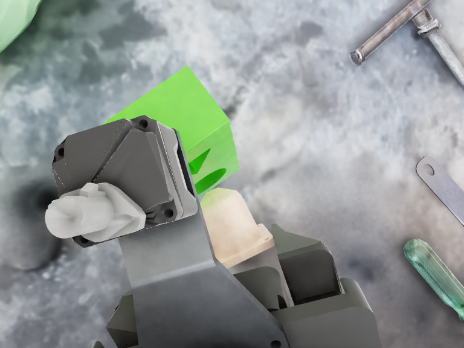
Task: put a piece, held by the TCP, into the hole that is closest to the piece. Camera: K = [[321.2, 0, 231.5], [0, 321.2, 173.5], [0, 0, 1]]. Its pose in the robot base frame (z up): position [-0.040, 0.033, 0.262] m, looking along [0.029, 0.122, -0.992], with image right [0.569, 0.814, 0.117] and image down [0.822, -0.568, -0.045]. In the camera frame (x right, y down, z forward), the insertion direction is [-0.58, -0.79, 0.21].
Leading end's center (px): (212, 190)
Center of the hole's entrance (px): (206, 183)
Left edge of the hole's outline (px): (185, 197)
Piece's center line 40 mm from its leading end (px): (239, 247)
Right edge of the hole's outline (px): (226, 169)
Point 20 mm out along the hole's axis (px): (223, 208)
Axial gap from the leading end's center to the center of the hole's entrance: 8 mm
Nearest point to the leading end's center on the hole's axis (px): (213, 193)
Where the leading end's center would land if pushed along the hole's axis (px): (204, 180)
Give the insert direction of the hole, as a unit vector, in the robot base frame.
[-0.97, 0.00, -0.24]
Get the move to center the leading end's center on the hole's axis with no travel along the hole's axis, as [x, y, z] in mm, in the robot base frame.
[2.1, -0.1, -8.7]
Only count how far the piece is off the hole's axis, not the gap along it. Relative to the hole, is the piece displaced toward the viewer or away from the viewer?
Toward the viewer
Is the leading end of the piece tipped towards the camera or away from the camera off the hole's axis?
Towards
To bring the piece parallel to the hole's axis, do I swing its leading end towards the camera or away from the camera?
Away
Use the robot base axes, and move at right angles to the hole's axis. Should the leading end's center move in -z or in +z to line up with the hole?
-z
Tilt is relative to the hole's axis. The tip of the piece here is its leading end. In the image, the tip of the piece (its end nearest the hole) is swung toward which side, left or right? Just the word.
right
